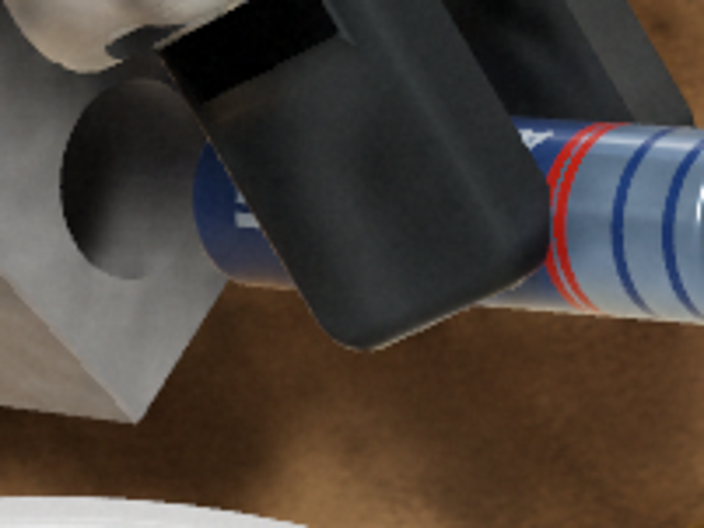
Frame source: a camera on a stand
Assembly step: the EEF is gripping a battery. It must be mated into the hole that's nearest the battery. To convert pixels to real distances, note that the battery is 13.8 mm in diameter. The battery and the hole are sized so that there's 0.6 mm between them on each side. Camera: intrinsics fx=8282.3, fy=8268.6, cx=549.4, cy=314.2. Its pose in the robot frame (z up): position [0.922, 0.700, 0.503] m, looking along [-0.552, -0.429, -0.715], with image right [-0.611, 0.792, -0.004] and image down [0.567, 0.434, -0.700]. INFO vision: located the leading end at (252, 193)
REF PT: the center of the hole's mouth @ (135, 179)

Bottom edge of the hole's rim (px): (125, 280)
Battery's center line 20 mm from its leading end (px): (452, 207)
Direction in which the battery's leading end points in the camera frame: [-0.75, -0.06, 0.66]
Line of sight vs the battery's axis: 47°
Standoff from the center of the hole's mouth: 8 mm
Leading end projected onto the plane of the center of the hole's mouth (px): (181, 185)
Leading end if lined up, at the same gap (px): (206, 186)
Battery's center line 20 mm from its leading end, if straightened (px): (440, 212)
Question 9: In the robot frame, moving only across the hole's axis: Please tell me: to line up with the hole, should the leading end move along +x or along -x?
+x
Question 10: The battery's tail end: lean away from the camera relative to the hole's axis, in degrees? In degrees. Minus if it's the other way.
3
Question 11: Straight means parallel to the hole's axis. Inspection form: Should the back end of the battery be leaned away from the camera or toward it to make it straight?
The back end should be leaned 3° toward the camera.
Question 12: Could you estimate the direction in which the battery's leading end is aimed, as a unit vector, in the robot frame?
[0.06, -0.90, -0.42]
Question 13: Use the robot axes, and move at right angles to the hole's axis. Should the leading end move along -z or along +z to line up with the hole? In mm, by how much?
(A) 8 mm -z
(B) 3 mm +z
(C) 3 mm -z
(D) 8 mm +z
B
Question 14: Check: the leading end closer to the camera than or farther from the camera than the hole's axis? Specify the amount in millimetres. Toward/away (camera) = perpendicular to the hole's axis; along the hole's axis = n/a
5 mm farther
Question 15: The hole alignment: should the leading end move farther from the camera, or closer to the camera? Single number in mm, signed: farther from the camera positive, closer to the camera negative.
-5
